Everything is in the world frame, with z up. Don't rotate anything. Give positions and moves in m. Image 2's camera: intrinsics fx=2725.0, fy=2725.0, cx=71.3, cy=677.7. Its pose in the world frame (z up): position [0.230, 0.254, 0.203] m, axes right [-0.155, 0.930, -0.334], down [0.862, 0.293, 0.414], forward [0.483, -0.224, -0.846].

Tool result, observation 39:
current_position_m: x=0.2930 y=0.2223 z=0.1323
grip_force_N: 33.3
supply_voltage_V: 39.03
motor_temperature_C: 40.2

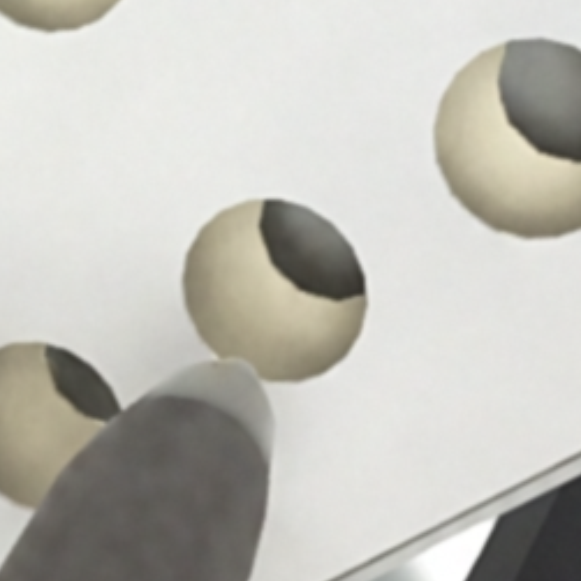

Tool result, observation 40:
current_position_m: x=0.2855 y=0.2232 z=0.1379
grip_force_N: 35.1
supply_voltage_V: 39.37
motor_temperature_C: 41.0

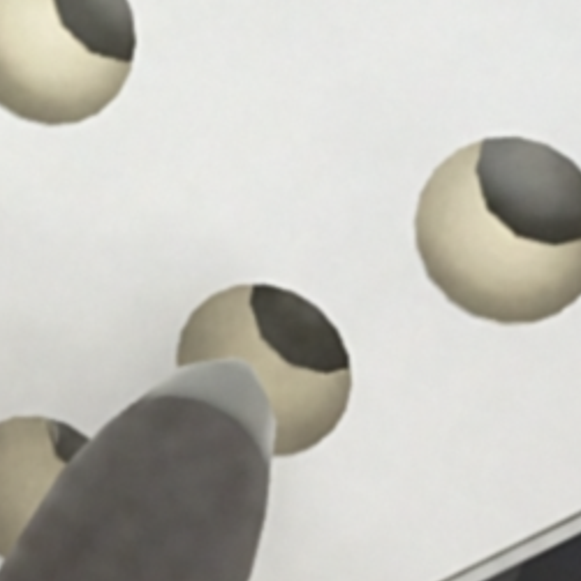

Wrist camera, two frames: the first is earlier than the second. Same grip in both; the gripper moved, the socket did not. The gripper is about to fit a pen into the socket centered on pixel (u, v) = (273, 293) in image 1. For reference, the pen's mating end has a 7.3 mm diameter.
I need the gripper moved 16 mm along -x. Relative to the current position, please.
x=-0.0160 y=0.0000 z=0.0000
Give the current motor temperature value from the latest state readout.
41.0 C
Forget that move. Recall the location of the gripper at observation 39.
x=0.2930 y=0.2223 z=0.1323
